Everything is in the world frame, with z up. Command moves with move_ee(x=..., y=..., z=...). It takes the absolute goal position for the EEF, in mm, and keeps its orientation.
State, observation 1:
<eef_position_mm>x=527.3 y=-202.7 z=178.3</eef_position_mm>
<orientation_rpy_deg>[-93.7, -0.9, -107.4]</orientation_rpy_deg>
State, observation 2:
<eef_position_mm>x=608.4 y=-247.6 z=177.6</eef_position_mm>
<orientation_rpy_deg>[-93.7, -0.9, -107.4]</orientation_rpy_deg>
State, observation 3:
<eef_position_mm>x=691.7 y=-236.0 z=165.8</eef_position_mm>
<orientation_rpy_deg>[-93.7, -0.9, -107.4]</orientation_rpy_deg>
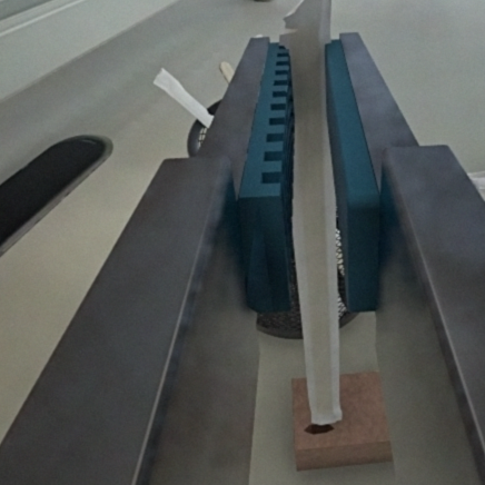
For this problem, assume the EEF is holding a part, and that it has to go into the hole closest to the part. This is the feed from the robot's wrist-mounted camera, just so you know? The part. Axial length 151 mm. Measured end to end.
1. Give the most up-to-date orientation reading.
[-93.7, -0.9, -107.4]

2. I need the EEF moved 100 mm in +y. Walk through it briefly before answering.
Now at x=691.7 y=-236.0 z=165.8
Move by x=0.0 y=100.0 z=0.0
x: 691.7 + 0.0 = 691.7
y: -236.0 + 100.0 = -136.0
z: 165.8 + 0.0 = 165.8
Answer: move_ee(x=691.7, y=-136.0, z=165.8)
